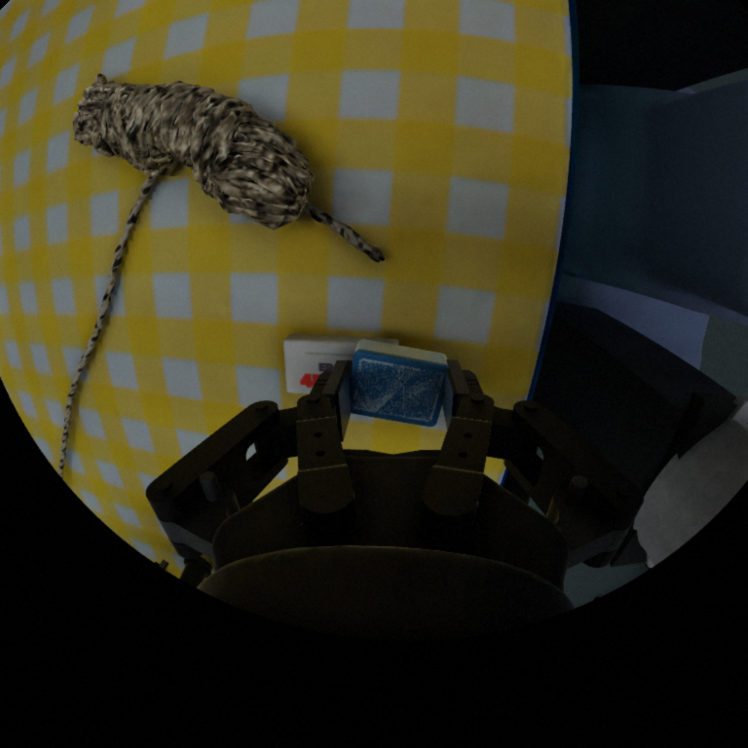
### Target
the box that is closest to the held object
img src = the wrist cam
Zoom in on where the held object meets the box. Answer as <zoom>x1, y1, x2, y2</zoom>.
<zoom>200, 120, 640, 560</zoom>
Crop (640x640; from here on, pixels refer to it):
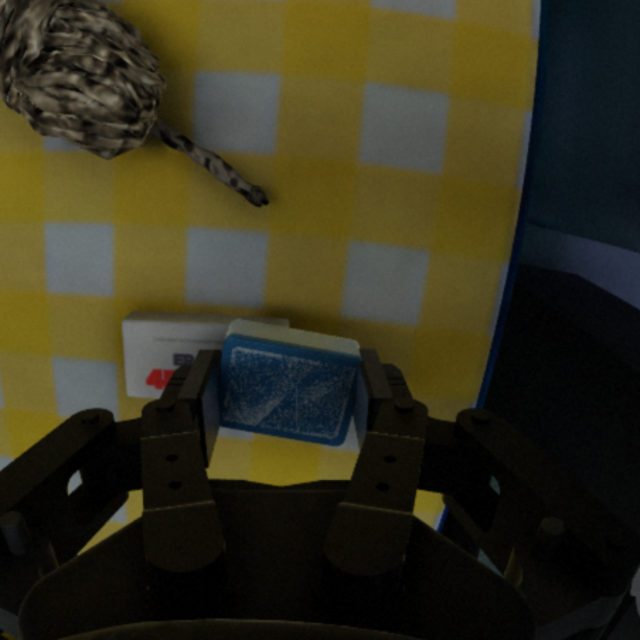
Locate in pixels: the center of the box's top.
(202, 365)
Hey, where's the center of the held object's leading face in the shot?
(287, 369)
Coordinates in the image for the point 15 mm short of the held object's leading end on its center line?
(287, 389)
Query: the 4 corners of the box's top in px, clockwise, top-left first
(119, 319), (289, 328), (284, 409), (125, 398)
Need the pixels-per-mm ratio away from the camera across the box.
2.6
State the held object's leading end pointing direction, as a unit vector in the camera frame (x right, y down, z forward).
[0.07, -0.41, 0.91]
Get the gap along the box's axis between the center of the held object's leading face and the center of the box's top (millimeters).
6.1 mm
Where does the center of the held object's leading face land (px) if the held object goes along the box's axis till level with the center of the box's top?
(288, 362)
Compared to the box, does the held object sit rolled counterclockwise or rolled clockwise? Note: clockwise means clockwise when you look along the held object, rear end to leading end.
Clockwise
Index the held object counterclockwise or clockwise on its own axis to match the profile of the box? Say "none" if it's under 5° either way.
Counterclockwise
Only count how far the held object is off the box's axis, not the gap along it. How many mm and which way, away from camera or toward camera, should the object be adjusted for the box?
8.5 mm away from the camera.
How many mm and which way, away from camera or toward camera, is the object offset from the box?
8.5 mm toward the camera.
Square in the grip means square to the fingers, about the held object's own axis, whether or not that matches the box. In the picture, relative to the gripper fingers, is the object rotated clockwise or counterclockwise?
It's rotated clockwise.
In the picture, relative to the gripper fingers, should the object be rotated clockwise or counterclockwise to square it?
It should be rotated counterclockwise.
